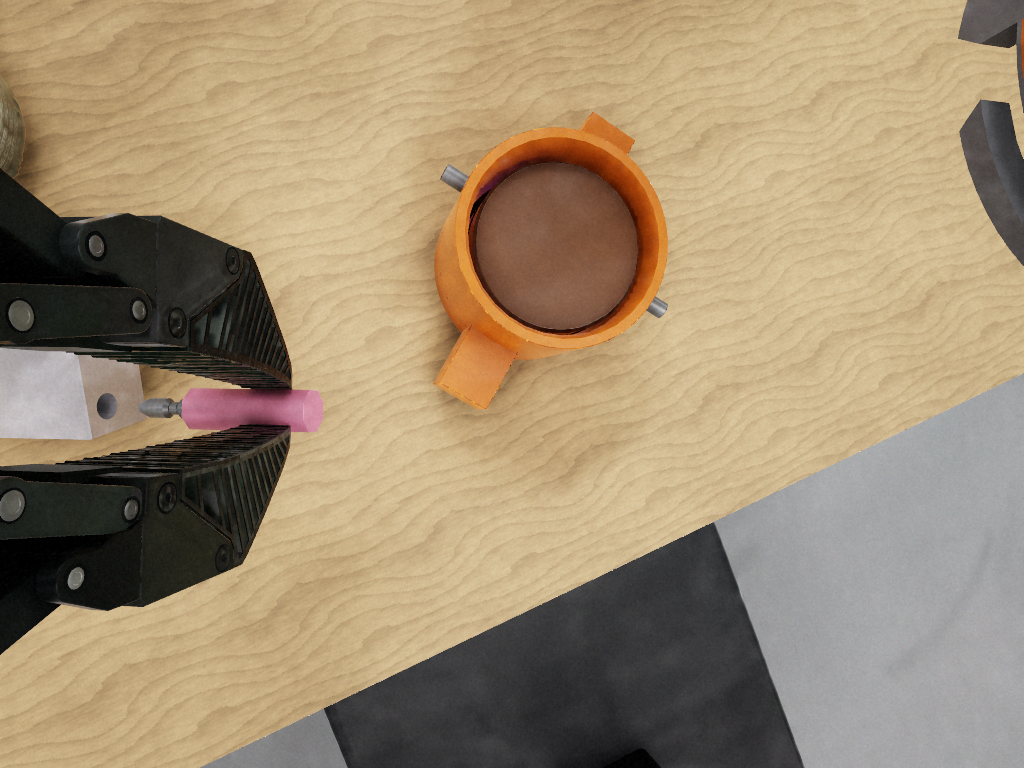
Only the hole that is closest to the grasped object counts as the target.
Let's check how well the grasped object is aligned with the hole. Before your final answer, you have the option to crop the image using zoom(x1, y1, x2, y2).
zoom(40, 270, 260, 490)
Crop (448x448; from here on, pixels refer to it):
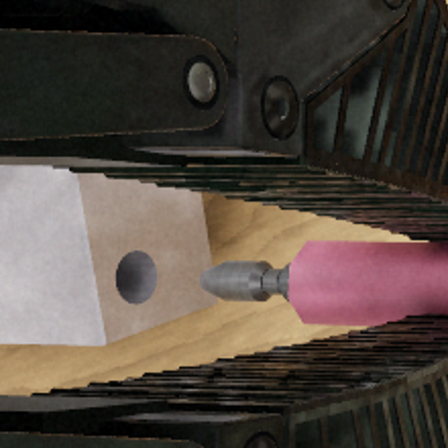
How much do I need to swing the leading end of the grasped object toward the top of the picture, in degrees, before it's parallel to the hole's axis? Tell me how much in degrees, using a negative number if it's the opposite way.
-1
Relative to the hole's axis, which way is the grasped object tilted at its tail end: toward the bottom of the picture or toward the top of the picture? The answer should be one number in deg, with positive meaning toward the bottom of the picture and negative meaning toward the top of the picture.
1
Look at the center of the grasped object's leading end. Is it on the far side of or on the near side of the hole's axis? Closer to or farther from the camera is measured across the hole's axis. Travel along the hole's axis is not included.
Near side
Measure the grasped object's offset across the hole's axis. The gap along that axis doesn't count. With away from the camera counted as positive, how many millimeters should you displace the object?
4 mm
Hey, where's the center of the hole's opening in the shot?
[136, 277]
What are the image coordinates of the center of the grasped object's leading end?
[205, 280]
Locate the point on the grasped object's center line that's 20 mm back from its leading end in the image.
[327, 282]
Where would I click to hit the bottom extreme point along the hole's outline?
[135, 304]
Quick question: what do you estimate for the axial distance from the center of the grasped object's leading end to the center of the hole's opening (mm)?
15 mm
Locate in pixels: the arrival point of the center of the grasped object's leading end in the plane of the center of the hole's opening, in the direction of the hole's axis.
[116, 279]
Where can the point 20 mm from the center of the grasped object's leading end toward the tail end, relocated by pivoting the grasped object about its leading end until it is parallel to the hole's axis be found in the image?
[326, 281]
